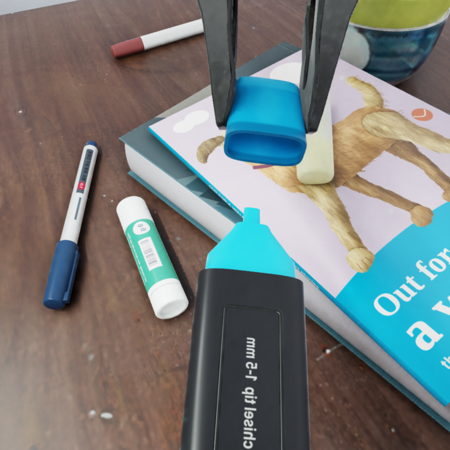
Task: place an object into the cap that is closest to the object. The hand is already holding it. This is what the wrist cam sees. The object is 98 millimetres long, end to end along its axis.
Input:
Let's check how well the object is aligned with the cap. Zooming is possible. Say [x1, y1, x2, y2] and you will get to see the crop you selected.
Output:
[160, 110, 400, 350]
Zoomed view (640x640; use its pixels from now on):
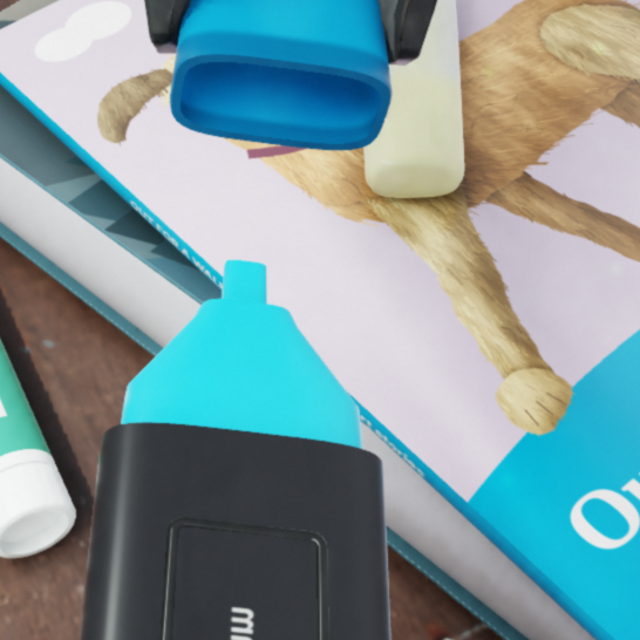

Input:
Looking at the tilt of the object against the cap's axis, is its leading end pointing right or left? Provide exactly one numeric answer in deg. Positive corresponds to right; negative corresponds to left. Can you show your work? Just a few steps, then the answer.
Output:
Leading end at [245, 261]
30 mm back along its center line: [237, 509]
If it were straight, that would be at [235, 503]
The difference has a component of 1.5 px right
At about 10.64 px/mm, that's 1.5 / 10.64 = 0.1 mm
Its tail end leans asin(0.1 / 30) = 0° that way
So: 0

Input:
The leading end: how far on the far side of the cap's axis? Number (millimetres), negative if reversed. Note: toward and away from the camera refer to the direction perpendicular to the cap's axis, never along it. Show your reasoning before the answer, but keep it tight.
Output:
Leading end at [245, 261], cap at [279, 104]
Gap along the axis ≈ 25.5 mm
Pushed straight in, it lands at [251, 106]
Its miss has a component of 2.9 px farther from the camera
Scale that way ≈ 6.17 px/mm
Offset = 2.9 / 6.17 = 0.5 mm
So: 0.5

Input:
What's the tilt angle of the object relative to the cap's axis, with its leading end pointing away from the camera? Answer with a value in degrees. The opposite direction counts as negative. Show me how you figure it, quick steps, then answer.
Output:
If it were straight, the object would be seen about 49° from end-on
It's seen about 51° from end-on
Its tail end leans 51 - 49 = 2° farther from the camera, so its leading end points closer to the camera
So: -2

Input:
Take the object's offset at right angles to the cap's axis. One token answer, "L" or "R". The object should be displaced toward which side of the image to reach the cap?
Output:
R

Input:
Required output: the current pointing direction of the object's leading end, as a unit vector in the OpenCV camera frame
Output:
[0.06, -0.80, 0.59]

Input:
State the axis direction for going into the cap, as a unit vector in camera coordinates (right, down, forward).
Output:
[0.07, -0.78, 0.62]

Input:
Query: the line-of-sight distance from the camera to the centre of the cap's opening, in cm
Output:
14.3 cm

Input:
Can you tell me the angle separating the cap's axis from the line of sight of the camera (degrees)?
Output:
41

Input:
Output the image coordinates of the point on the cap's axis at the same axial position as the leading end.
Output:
[276, 259]

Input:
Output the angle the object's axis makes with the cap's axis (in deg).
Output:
2
